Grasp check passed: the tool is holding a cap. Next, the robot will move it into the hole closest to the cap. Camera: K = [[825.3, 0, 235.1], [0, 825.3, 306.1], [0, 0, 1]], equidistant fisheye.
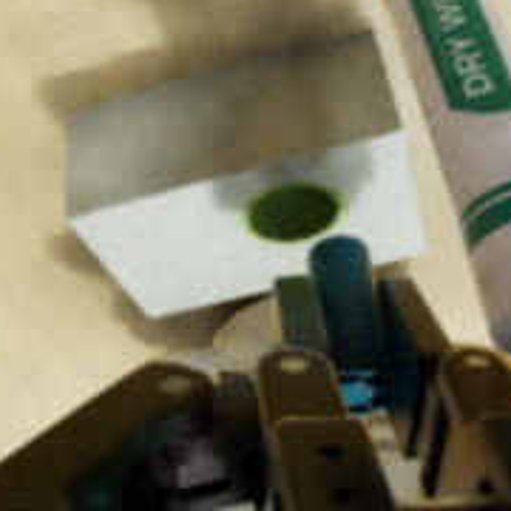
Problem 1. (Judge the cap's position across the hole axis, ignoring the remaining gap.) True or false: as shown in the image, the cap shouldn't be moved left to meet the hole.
False

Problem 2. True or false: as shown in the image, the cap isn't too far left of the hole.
True

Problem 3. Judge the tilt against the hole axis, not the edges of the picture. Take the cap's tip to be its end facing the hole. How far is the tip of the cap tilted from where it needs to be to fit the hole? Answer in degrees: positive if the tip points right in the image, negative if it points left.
+5°

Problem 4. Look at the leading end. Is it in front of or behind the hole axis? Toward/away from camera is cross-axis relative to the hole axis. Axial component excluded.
Behind

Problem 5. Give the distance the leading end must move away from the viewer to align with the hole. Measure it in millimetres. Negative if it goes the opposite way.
-2.0

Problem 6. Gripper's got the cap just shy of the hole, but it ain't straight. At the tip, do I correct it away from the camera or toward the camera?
Toward

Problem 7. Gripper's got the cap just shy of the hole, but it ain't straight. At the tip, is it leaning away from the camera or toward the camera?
Away

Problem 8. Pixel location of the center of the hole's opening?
[293, 215]

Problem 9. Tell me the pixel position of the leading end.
[338, 254]

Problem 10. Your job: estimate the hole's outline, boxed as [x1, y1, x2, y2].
[247, 186, 339, 241]

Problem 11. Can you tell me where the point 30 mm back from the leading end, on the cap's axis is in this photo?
[348, 372]

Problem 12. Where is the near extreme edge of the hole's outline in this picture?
[287, 187]

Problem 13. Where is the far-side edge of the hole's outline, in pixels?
[298, 240]

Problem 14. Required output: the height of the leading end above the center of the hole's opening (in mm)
11.1 mm

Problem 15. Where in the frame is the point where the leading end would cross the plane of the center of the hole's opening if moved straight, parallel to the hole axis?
[330, 213]
